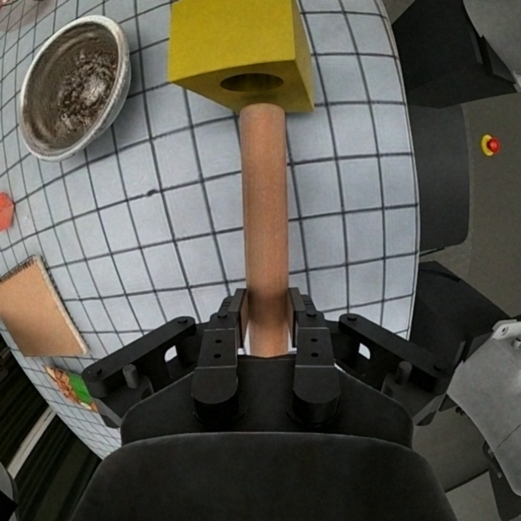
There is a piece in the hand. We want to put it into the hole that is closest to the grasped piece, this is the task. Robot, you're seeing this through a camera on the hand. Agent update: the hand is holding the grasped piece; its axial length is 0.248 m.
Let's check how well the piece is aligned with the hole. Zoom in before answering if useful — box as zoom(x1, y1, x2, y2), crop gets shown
zoom(50, 0, 310, 260)
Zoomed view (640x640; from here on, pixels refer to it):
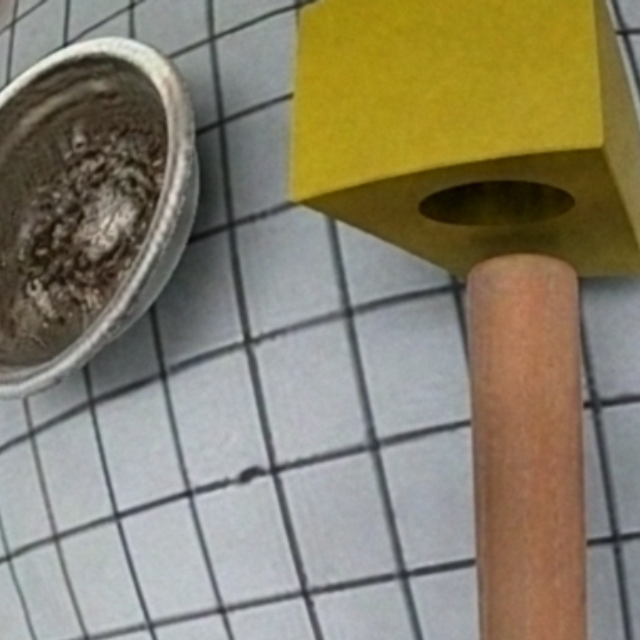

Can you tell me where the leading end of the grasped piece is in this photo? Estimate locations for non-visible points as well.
(520, 267)

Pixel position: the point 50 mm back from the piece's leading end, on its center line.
(527, 459)

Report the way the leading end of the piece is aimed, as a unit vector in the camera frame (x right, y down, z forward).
[-0.03, -0.98, -0.22]

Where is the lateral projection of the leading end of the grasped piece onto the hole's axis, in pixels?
(497, 239)

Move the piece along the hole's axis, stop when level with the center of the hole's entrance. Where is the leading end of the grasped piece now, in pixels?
(520, 238)

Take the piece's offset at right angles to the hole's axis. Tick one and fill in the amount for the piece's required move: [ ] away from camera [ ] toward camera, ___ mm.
Toward camera, 27.2 mm

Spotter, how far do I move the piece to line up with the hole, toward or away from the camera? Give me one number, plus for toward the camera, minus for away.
+27.2 mm

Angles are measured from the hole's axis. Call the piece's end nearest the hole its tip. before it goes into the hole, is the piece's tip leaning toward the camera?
no

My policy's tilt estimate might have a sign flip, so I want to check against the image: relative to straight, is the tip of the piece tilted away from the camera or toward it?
The tip is tilted away from the camera.
